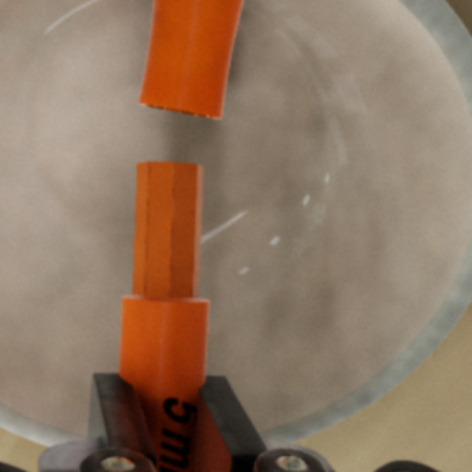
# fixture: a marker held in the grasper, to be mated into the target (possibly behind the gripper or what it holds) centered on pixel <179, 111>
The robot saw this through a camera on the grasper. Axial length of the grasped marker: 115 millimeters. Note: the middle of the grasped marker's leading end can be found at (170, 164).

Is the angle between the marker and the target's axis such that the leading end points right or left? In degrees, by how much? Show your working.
Leading end at (170, 164)
50 mm back along its center line: (159, 409)
If it were straight, that would be at (125, 398)
The difference has a component of 35.1 px right
At about 4.75 px/mm, that's 35.1 / 4.75 = 7.4 mm
Its back end leans asin(7.4 / 50) = 9° that way, so its leading end points left
So: 9 degrees left
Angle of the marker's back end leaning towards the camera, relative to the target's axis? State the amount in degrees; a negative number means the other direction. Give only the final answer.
+7
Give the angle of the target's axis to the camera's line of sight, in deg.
88
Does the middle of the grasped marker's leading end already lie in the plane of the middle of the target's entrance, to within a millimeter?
No
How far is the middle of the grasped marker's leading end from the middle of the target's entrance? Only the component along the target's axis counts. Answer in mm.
11.2 mm
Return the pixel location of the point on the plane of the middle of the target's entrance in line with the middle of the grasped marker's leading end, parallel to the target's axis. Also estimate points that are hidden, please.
(179, 110)
